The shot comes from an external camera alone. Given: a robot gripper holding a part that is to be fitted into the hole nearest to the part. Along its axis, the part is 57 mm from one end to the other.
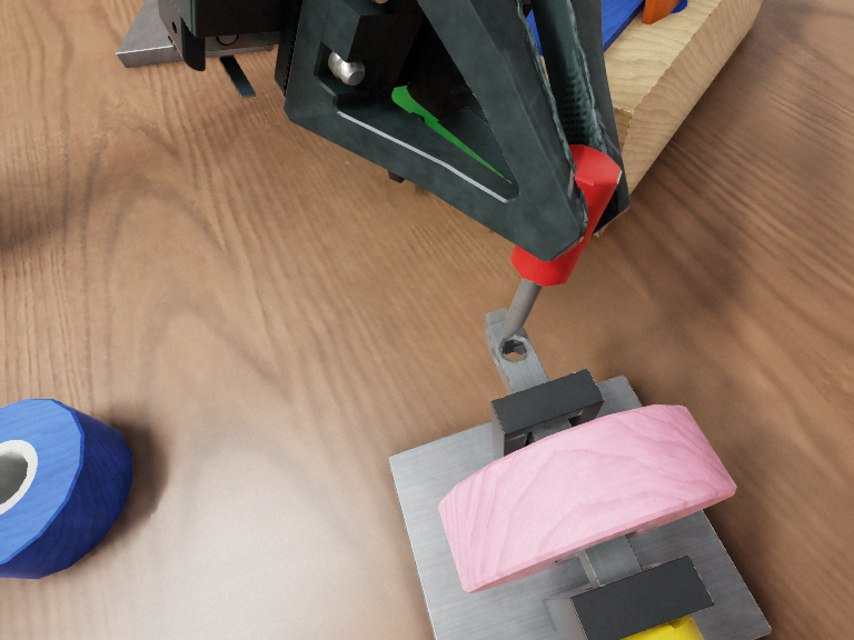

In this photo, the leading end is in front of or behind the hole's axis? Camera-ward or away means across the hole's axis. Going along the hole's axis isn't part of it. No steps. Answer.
Behind

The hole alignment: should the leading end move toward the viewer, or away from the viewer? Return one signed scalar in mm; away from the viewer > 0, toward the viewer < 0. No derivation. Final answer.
-2.1

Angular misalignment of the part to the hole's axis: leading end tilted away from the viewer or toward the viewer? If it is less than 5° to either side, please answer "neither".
Toward
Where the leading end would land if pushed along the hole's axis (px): (508, 341)
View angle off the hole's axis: 27°
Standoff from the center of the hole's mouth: 4.7 mm
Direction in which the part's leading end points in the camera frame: [-0.16, 0.66, 0.74]

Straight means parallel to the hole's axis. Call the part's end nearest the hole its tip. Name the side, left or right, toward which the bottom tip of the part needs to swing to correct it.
right
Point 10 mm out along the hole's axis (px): (515, 332)
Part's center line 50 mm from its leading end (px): (574, 189)
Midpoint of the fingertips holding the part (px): (586, 231)
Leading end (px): (508, 334)
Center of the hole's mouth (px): (514, 348)
